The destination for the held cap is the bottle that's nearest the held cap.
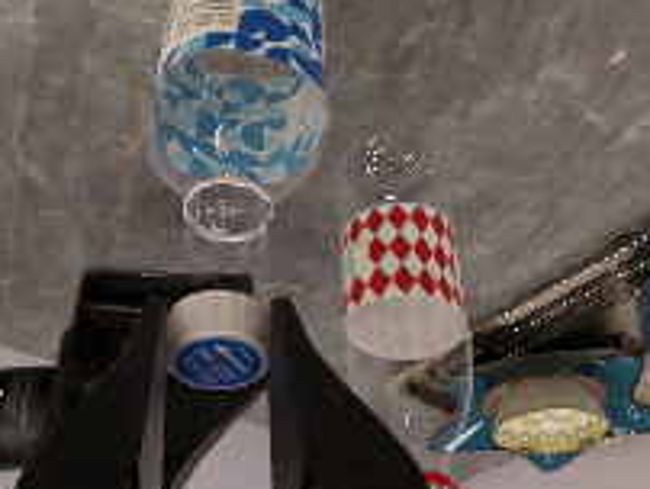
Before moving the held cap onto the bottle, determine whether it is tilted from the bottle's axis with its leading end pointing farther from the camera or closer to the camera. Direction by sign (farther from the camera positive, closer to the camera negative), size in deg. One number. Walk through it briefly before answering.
If it were straight, the held cap would be seen about 57° from end-on
It's seen about 53° from end-on
Its rear end leans 57 - 53 = 4° closer to the camera, so its leading end points farther from the camera
Answer: 4
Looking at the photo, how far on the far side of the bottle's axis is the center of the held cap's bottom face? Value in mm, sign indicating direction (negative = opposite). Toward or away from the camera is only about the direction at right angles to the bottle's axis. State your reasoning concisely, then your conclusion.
Leading end at (218, 322), bottle at (224, 248)
Gap along the axis ≈ 28.3 mm
Pushed straight on, it lands at (225, 248)
Its miss has a component of 0.2 px closer to the camera
Scale that way ≈ 1.98 px/mm
Offset = 0.2 / 1.98 = 0.1 mm
Answer: -0.1
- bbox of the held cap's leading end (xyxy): [167, 289, 269, 351]
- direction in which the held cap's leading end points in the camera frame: [0.00, -0.76, 0.64]
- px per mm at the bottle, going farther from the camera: 2.0
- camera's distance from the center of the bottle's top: 22.7 cm
